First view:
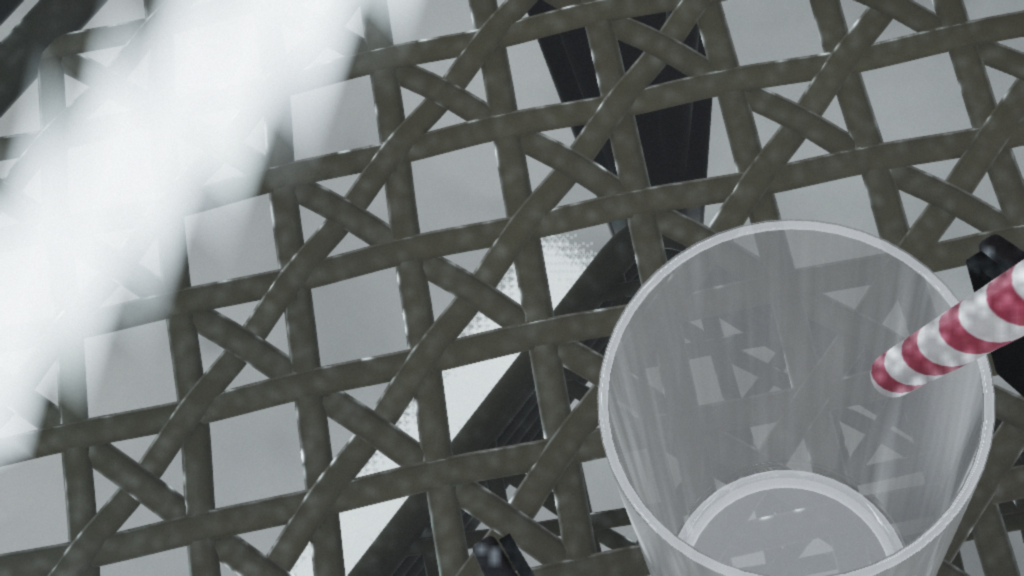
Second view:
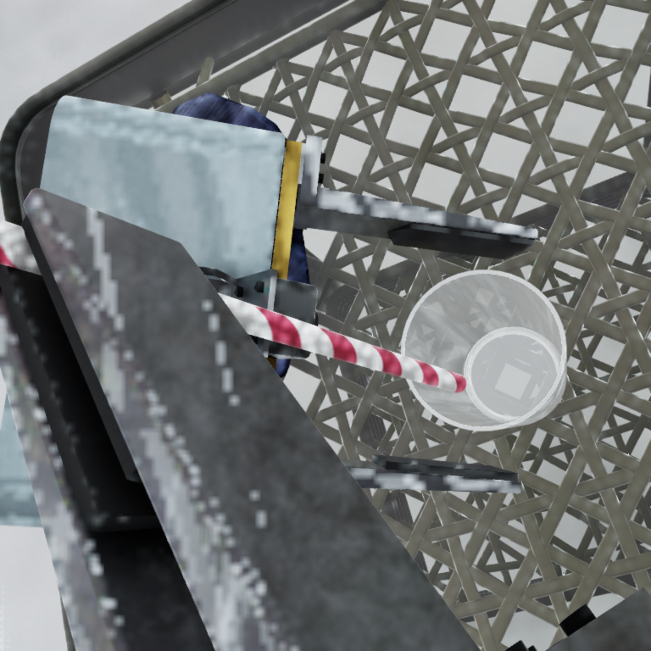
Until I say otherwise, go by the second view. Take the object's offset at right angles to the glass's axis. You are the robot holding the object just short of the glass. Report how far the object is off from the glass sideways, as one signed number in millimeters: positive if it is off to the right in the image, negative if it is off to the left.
-7.5 mm
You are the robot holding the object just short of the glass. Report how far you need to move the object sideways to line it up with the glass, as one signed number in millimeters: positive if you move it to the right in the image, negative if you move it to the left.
+7.5 mm
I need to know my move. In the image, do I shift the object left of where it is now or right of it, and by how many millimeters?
Right of it, 7.5 mm
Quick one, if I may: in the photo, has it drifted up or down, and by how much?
Down, 12.3 mm
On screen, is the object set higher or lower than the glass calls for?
lower
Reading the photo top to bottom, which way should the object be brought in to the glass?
Toward the top
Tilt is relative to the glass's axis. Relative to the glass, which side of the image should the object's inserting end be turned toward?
Left
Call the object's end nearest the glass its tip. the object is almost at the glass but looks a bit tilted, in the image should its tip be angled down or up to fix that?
its tip should be angled up.
